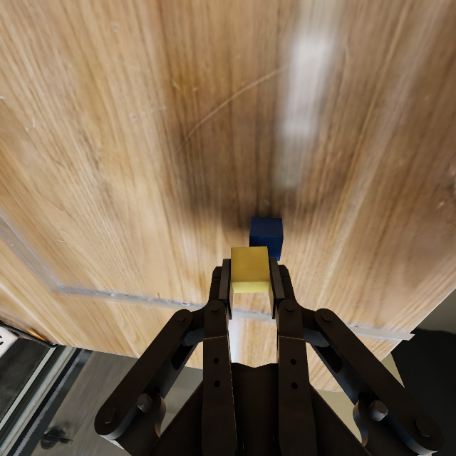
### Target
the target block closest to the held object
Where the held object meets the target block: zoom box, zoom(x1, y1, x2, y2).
zoom(200, 200, 310, 310)
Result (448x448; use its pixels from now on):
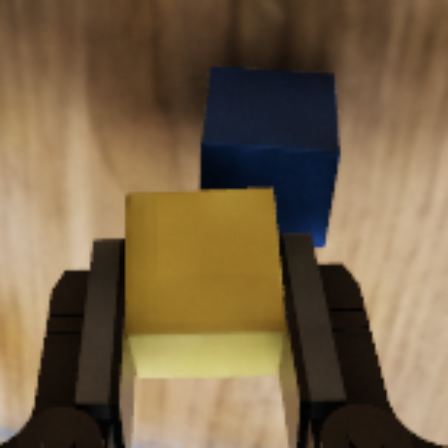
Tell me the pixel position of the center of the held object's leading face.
[199, 220]
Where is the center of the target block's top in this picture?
[265, 198]
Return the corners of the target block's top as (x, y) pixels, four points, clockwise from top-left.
[199, 142], [342, 153], [325, 250], [196, 239]
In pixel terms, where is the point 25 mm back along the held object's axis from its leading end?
[205, 353]
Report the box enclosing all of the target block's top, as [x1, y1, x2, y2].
[196, 142, 342, 250]
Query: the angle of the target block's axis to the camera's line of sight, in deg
43°
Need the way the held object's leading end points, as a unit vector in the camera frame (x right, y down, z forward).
[0.01, -0.85, 0.53]
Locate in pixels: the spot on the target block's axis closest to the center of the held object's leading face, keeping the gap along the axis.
[264, 223]
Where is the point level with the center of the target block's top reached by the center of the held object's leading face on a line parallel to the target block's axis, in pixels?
[202, 196]
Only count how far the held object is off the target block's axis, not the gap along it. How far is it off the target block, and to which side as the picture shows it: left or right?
12 mm to the left
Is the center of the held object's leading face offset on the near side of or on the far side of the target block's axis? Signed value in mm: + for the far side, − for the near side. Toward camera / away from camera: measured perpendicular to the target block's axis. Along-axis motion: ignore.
1
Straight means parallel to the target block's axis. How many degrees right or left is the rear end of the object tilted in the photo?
7° right.
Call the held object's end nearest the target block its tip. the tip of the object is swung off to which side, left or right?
left
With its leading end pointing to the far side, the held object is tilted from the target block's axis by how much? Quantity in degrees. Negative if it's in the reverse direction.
-20
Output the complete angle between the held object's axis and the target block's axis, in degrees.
21°
